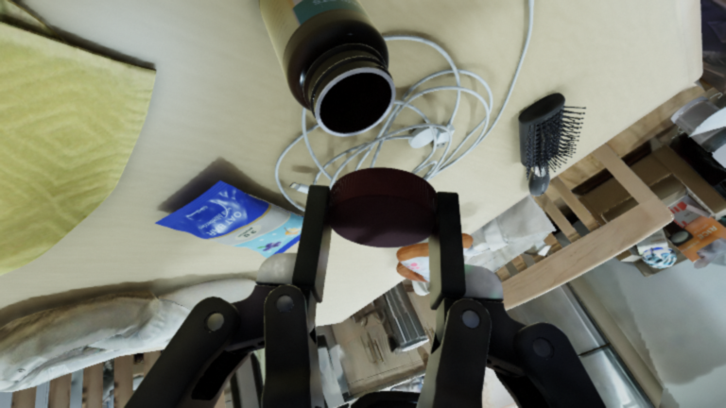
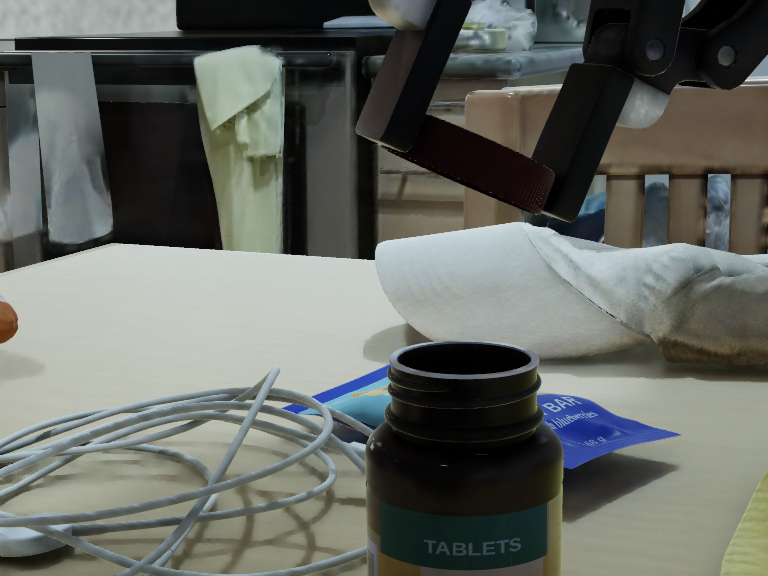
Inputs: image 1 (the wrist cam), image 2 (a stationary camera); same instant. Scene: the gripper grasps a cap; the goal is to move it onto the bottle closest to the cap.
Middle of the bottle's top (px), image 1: (356, 105)
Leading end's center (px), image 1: (383, 200)
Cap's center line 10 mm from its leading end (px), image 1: (381, 223)
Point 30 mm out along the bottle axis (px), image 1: (383, 159)
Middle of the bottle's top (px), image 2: (464, 357)
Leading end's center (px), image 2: (460, 181)
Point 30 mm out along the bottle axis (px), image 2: (464, 230)
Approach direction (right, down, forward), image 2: [0.01, 0.98, 0.19]
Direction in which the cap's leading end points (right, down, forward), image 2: [-0.40, 0.92, 0.06]
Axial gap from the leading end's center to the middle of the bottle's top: 39.9 mm
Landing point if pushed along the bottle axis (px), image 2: (460, 345)
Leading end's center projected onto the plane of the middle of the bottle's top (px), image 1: (349, 128)
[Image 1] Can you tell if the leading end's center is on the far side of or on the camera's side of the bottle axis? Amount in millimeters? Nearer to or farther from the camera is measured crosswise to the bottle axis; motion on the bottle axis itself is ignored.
Far side, 10.1 mm
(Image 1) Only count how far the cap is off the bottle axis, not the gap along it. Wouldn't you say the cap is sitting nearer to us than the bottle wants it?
No
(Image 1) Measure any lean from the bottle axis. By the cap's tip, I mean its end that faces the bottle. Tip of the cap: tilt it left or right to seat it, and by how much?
Left by 23°
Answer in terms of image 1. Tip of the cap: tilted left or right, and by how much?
Right by 23°
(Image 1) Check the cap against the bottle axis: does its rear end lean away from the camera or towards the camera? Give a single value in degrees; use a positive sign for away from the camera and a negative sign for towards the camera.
-9
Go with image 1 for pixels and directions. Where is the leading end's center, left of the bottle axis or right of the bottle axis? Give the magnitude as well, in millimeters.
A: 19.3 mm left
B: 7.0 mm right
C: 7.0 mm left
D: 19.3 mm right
C
